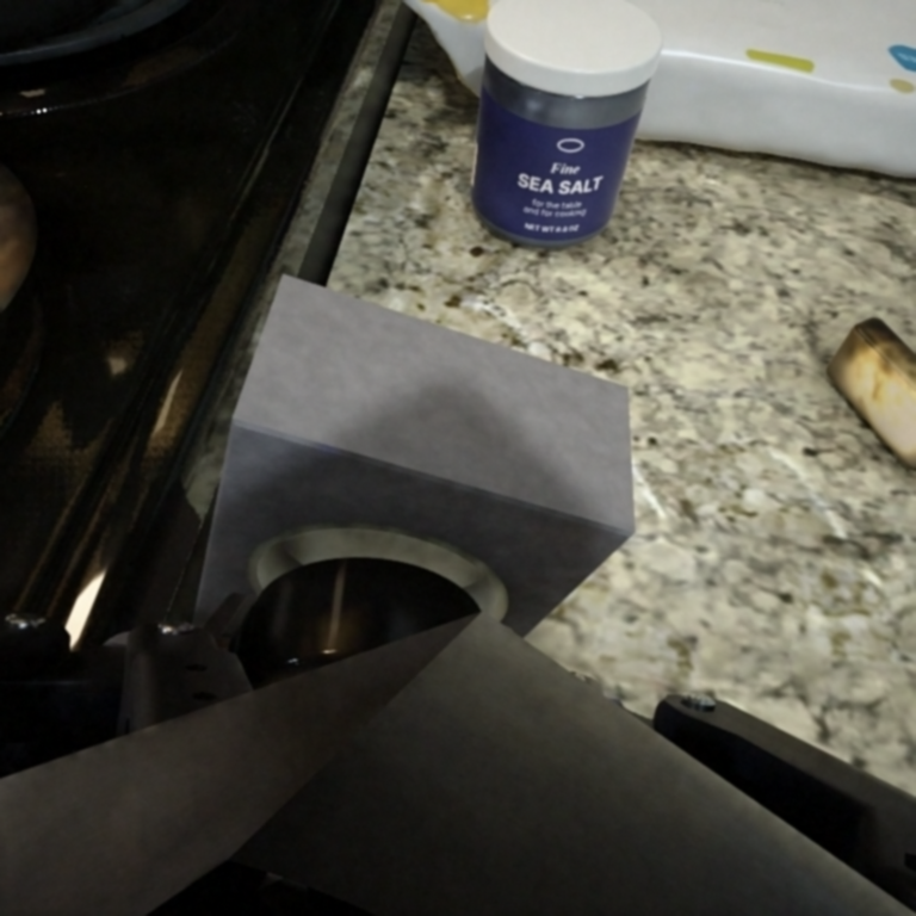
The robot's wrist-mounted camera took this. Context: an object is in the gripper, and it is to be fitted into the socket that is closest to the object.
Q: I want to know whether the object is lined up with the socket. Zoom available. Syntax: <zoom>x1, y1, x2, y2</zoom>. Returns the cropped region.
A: <zoom>150, 280, 620, 750</zoom>
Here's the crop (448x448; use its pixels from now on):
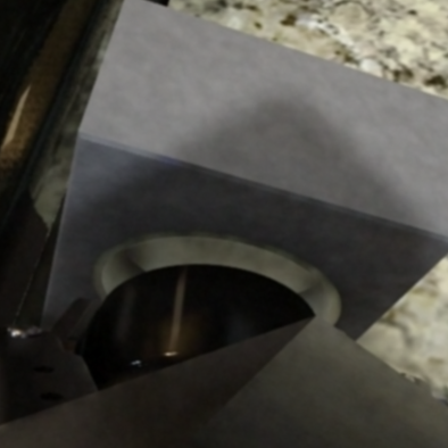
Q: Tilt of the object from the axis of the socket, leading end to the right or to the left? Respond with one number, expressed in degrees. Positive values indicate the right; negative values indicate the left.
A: -3
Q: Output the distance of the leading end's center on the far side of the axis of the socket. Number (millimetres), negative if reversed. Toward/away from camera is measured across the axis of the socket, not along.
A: -3.0
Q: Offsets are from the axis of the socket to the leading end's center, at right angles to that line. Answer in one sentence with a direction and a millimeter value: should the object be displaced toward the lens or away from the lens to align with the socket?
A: It should be displaced 3.0 mm away from the lens.
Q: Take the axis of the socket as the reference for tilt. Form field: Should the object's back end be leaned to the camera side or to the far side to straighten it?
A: The back end should be leaned 9° to the far side.
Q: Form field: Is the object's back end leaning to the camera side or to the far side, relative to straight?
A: The back end leans 9° to the camera side.
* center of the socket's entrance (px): [216, 297]
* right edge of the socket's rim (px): [328, 315]
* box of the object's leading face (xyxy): [98, 263, 319, 385]
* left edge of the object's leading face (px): [98, 318]
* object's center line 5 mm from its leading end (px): [207, 351]
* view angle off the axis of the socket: 63 degrees
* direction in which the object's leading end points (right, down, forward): [0.01, -0.70, 0.71]
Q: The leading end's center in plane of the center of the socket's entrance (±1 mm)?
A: no
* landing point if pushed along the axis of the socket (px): [216, 291]
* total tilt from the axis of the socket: 9 degrees
